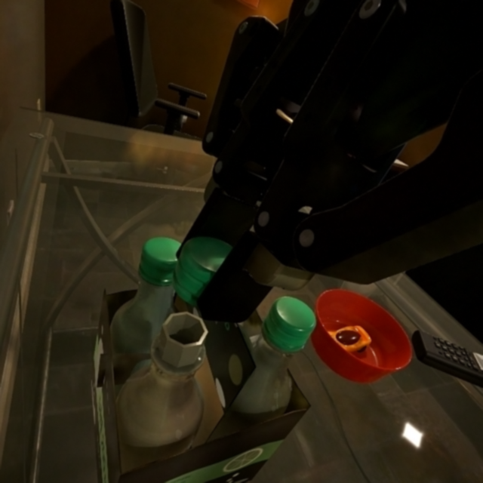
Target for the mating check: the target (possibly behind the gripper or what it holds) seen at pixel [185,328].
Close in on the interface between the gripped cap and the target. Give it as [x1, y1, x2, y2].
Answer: [110, 200, 270, 360]
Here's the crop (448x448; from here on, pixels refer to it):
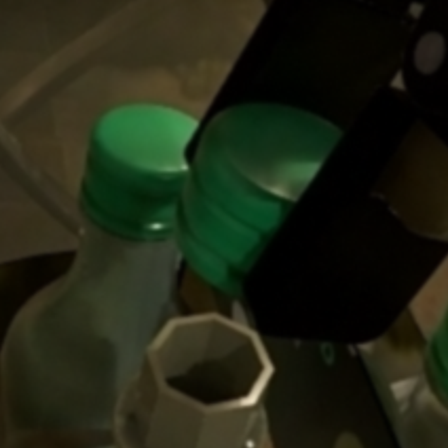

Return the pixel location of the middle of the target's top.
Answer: [210, 359]

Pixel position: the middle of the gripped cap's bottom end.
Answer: [257, 242]

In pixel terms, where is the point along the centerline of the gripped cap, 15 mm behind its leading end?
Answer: [289, 162]

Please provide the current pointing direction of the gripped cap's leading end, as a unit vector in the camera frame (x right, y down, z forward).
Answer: [-0.36, 0.80, 0.48]

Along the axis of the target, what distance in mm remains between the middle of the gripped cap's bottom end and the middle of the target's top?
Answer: 25.2 mm

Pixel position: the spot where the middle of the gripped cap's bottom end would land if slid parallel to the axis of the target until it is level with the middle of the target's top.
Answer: [220, 356]

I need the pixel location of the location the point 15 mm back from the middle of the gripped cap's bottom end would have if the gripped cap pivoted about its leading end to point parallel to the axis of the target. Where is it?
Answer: [282, 162]

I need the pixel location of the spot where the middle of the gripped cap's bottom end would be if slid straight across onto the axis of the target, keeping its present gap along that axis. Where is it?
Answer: [246, 244]

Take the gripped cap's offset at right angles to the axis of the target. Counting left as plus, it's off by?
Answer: -1.3 mm

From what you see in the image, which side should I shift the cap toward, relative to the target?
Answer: The left

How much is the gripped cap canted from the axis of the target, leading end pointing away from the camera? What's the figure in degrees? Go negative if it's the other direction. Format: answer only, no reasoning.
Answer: -2

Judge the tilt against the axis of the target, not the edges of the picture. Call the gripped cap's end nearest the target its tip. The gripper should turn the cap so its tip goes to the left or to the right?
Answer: So the tip goes to the right.

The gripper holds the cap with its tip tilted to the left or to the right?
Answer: The tip is tilted to the left.
